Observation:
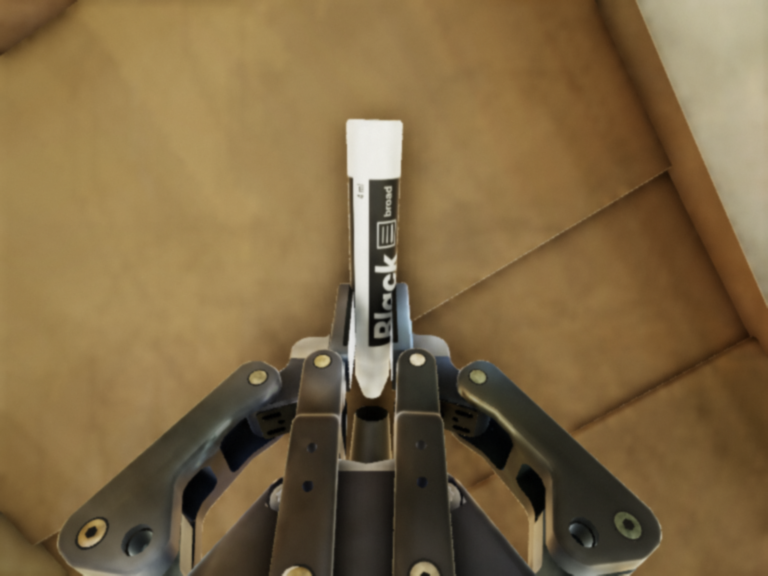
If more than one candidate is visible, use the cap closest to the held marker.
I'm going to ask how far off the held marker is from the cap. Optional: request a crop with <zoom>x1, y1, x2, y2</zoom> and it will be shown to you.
<zoom>260, 220, 470, 430</zoom>
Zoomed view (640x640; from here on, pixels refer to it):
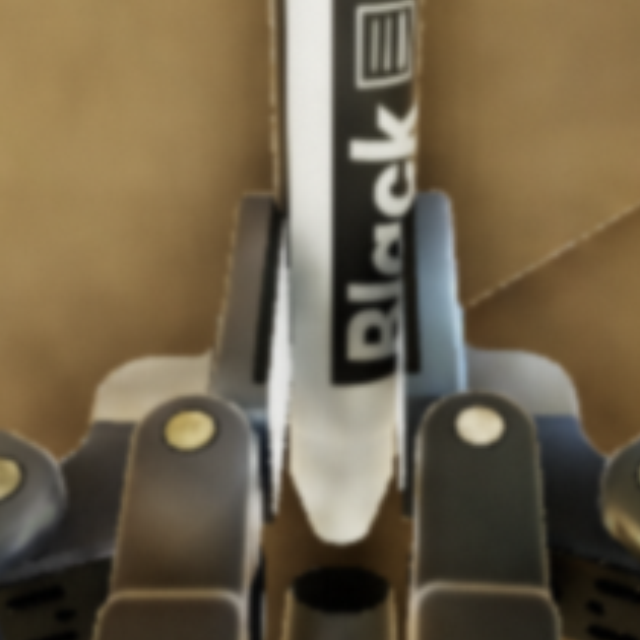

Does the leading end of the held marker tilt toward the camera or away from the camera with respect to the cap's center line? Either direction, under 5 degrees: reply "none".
away
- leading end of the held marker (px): [341, 525]
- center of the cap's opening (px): [340, 590]
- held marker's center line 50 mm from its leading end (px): [344, 205]
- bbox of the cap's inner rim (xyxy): [290, 567, 390, 614]
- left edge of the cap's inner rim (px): [290, 589]
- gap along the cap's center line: 11 mm
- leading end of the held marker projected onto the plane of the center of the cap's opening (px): [339, 596]
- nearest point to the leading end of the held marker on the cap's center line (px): [342, 519]
